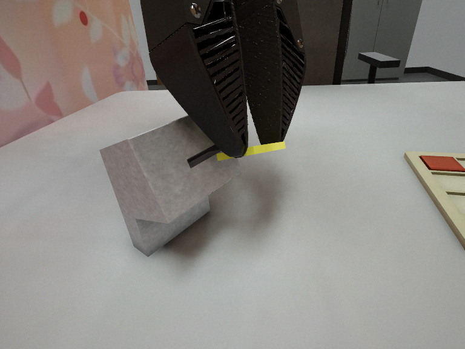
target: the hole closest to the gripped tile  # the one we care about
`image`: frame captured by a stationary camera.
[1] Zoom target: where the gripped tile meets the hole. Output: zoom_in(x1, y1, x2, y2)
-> zoom_in(170, 60, 330, 220)
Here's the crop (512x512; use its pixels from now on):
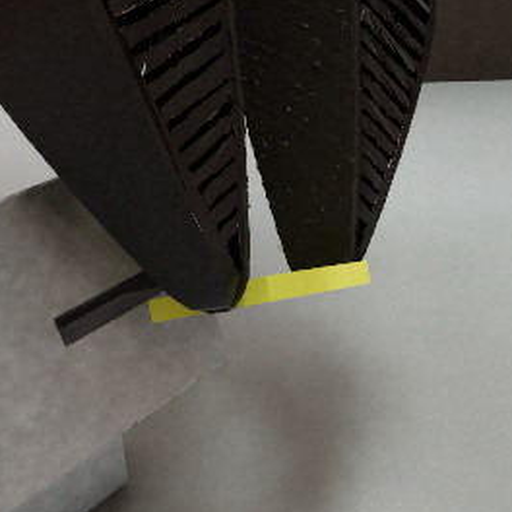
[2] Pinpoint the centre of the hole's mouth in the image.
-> [118, 300]
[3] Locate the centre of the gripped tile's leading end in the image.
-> [203, 302]
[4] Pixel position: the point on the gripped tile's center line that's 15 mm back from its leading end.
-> [270, 289]
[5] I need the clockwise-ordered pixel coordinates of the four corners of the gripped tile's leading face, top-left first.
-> [146, 300], [249, 284], [253, 304], [150, 323]
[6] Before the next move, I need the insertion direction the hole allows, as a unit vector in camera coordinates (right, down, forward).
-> [-0.69, 0.06, 0.72]
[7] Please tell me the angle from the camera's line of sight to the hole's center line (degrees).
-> 39.1
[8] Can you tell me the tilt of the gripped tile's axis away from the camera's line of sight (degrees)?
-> 46.0
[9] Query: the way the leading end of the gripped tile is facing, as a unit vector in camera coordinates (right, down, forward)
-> [-0.70, 0.08, 0.71]
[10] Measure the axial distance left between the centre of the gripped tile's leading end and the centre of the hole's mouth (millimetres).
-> 7
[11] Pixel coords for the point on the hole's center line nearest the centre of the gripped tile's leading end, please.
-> [147, 295]
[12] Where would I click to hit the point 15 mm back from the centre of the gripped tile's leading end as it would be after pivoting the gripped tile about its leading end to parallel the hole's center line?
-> [269, 291]
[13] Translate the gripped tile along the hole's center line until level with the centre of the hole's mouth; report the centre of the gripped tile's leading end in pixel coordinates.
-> [173, 307]
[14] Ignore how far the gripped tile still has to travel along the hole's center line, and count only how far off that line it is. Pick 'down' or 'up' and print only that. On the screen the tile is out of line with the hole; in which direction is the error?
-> down
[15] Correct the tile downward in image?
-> No
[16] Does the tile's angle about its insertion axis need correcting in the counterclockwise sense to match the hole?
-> Yes.
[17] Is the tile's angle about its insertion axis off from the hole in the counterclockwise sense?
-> No.
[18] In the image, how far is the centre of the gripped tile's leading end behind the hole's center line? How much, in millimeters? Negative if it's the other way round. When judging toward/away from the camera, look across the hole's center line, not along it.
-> 12
